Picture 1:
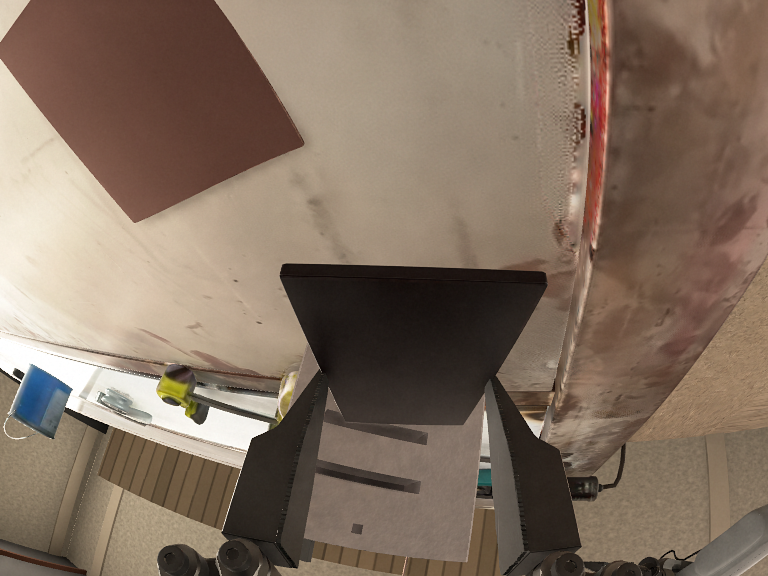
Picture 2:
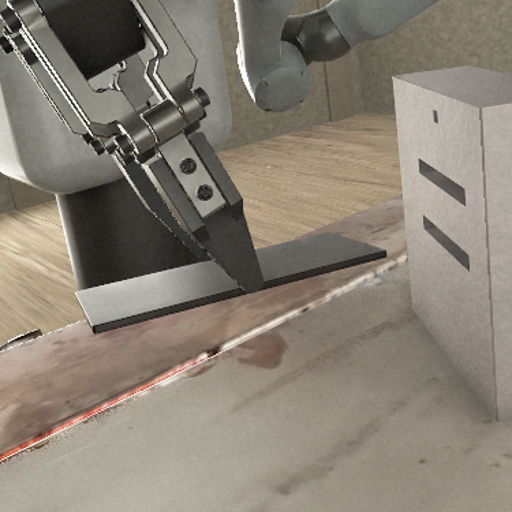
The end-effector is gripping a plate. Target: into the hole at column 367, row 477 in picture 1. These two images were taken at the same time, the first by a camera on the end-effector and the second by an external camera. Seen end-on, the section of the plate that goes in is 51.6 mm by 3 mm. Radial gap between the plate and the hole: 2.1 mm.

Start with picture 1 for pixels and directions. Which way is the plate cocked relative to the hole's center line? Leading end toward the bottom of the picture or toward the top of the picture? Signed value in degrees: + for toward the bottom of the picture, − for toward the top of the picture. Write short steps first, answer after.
Leading end at (404, 421)
50 mm back along its center line: (407, 383)
If it were straight, that would be at (447, 385)
The difference has a component of 1.6 px toward the top of the picture
At about 2.94 px/mm, that's 1.6 / 2.94 = 0.5 mm
Its back end leans asin(0.5 / 50) = 1° that way, so its leading end points toward the bottom of the picture
So: +1
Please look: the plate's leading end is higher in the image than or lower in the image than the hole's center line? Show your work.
Leading end at (404, 421), hole at (367, 477)
Gap along the axis ≈ 36.8 mm
Pushed straight in, it lands at (384, 437)
Its miss has a component of 41.1 px toward the top of the picture
Scale that way ≈ 1.9 px/mm
Offset = 41.1 / 1.9 = 21.6 mm
So: Higher
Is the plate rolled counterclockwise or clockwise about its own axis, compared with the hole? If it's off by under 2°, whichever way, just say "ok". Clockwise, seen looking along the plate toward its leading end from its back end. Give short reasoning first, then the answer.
Across its leading end, its midline runs from (345, 418) to (463, 422)
Matched to the hole, that would run from (346, 411) to (463, 429)
So it's rolled about 7° counterclockwise
So: Counterclockwise
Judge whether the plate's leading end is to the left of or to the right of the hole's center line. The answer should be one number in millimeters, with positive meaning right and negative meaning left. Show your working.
Leading end at (404, 421), hole at (367, 477)
Gap along the axis ≈ 36.8 mm
Pushed straight in, it lands at (384, 437)
Its miss has a component of 16.6 px right
Scale that way ≈ 1.93 px/mm
Offset = 16.6 / 1.93 = 8.6 mm
So: +8.6
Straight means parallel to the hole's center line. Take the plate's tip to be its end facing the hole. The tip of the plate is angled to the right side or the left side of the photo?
It is angled to the right side.
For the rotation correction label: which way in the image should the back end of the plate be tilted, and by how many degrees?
Right, 15°
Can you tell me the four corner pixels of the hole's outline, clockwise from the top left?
(314, 458), (421, 481), (419, 494), (310, 471)
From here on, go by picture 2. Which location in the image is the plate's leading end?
(356, 243)
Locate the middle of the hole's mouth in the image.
(440, 180)
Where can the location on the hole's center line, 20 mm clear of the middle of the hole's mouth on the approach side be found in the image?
(393, 187)
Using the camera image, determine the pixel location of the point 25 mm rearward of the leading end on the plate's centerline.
(302, 256)
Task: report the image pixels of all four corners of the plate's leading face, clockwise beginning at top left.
(329, 231), (387, 249), (388, 257), (330, 237)
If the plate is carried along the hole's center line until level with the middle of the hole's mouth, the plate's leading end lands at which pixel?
(439, 228)
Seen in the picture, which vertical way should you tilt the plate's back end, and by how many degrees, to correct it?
Up, 3°
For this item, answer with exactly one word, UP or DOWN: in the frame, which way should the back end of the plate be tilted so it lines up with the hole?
UP
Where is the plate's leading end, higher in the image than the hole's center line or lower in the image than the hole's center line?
Lower
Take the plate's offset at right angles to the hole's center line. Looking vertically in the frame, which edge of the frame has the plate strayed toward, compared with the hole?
The bottom edge
